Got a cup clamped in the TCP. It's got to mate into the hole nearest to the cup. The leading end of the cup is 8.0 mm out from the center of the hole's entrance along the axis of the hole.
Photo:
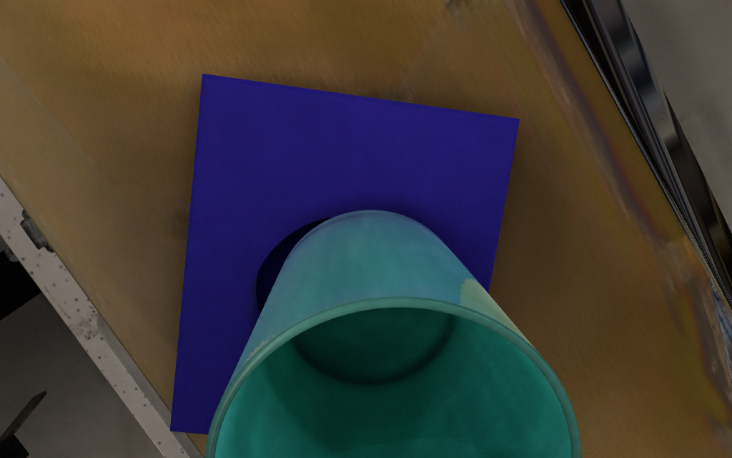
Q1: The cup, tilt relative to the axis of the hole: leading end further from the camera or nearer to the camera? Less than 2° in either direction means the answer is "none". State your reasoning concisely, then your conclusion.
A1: If it were straight, the cup would be seen about 18° from end-on
It's seen about 19° from end-on
Its back end leans 19 - 18 = 1° further from the camera, so its leading end points nearer to the camera
Final answer: none

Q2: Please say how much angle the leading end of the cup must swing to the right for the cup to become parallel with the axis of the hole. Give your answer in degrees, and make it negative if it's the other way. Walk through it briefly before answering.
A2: Leading end at (369, 299)
50 mm back along its center line: (385, 407)
If it were straight, that would be at (395, 398)
The difference has a component of 10.9 px to the left
At about 6.64 px/mm, that's 10.9 / 6.64 = 1.6 mm
Its back end leans asin(1.6 / 50) = 2° that way, so its leading end points to the right
Final answer: -2

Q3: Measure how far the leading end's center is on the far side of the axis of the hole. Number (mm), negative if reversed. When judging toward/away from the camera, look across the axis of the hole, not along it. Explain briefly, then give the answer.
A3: Leading end at (369, 299), hole at (348, 311)
Gap along the axis ≈ 8.0 mm
Pushed straight in, it lands at (367, 289)
Its miss has a component of 18.1 px nearer to the camera
Scale that way ≈ 4.04 px/mm
Offset = 18.1 / 4.04 = 4.5 mm
Final answer: -4.5

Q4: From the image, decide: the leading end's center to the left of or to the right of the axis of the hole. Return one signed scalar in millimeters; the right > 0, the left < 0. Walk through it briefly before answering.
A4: Leading end at (369, 299), hole at (348, 311)
Gap along the axis ≈ 8.0 mm
Pushed straight in, it lands at (367, 289)
Its miss has a component of 22.7 px to the right
Scale that way ≈ 4.22 px/mm
Offset = 22.7 / 4.22 = 5.4 mm
Final answer: 5.4
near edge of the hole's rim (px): (329, 216)
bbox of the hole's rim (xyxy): [249, 216, 445, 402]
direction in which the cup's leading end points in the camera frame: [-0.04, -0.22, 0.97]
